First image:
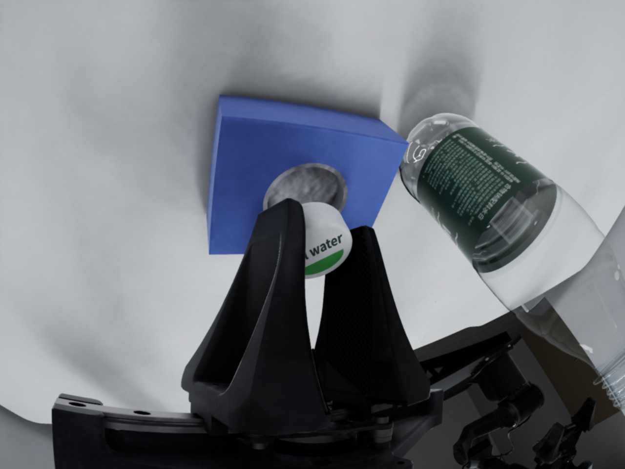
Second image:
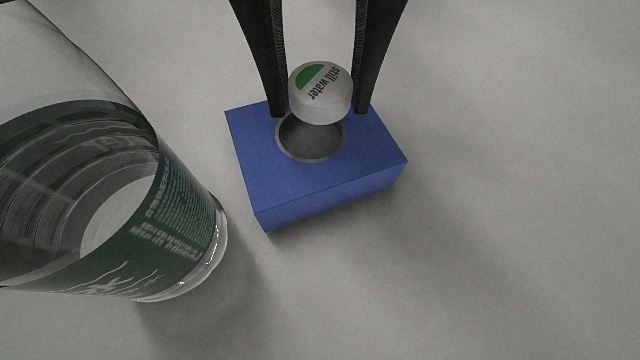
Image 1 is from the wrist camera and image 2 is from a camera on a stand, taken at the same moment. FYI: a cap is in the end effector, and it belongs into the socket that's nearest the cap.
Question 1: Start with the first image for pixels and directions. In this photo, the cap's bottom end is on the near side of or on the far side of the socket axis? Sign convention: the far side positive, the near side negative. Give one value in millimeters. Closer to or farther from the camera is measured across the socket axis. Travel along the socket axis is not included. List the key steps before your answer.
The first image: leading end at (307, 233), socket at (306, 202)
The second image: leading end at (319, 100), socket at (310, 132)
Let g be the gap along the axis, d the offset away from the first image's camera, and s the offset to the right in the first image
s ≈ -5.4 mm
In the first image it looks 11.7 mm out along the axis: 0.64 g + 0.77 d + 0.02 s = 11.7
In the second image it looks 4.7 mm across the axis (right is positive): -0.81 d - 0.59 s = 4.7
Solving: g = 20.7 mm, d = -1.9 mm
=> -1.9
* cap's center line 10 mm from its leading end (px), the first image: (314, 249)
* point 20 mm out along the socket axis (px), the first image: (320, 229)
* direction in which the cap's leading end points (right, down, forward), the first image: [-0.29, -0.65, 0.70]
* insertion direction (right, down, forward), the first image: [-0.29, -0.65, 0.70]
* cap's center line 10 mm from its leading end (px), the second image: (320, 85)
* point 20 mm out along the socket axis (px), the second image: (310, 106)
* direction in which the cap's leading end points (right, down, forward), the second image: [-0.03, 0.47, 0.88]
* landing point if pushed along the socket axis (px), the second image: (318, 127)
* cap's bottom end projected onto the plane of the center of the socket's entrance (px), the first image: (294, 204)
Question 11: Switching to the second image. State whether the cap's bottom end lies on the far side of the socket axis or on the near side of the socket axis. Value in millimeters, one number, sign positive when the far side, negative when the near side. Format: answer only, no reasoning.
3.4
